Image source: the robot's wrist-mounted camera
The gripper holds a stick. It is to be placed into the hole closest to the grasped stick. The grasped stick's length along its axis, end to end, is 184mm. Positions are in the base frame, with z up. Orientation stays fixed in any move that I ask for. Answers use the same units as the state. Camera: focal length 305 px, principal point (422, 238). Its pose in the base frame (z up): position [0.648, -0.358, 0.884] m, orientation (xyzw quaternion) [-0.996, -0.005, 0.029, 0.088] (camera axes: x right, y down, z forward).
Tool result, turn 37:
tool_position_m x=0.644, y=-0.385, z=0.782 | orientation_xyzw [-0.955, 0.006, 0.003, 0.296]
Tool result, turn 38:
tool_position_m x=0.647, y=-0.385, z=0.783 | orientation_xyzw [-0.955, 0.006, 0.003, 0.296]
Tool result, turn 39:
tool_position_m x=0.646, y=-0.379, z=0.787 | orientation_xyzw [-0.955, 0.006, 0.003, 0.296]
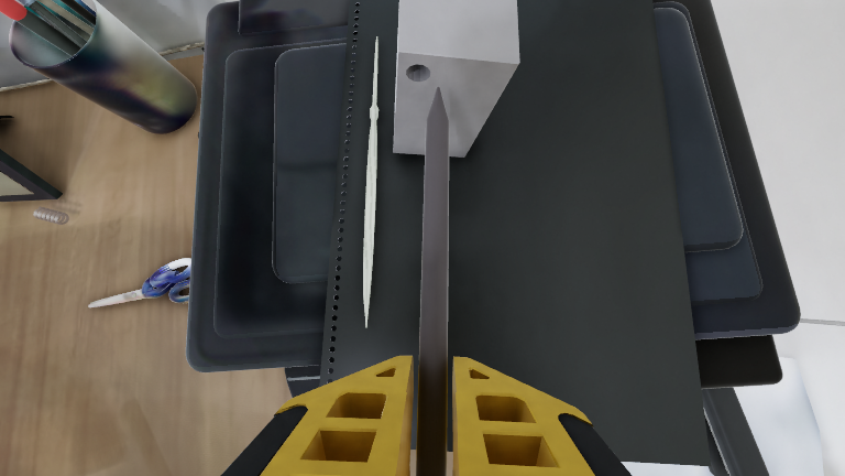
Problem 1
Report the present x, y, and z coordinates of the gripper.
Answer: x=0.646, y=-0.379, z=0.787
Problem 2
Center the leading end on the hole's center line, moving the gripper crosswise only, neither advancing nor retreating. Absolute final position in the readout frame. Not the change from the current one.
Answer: x=0.638, y=-0.379, z=0.780
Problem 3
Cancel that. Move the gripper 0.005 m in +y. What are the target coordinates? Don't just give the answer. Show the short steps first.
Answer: Now at x=0.646, y=-0.379, z=0.787
Move by x=0.000, y=0.005, z=0.000
x: 0.646 + 0.000 = 0.646
y: -0.379 + 0.005 = -0.374
z: 0.787 + 0.000 = 0.787
=> x=0.646, y=-0.374, z=0.787
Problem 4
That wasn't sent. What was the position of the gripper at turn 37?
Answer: x=0.644, y=-0.385, z=0.782
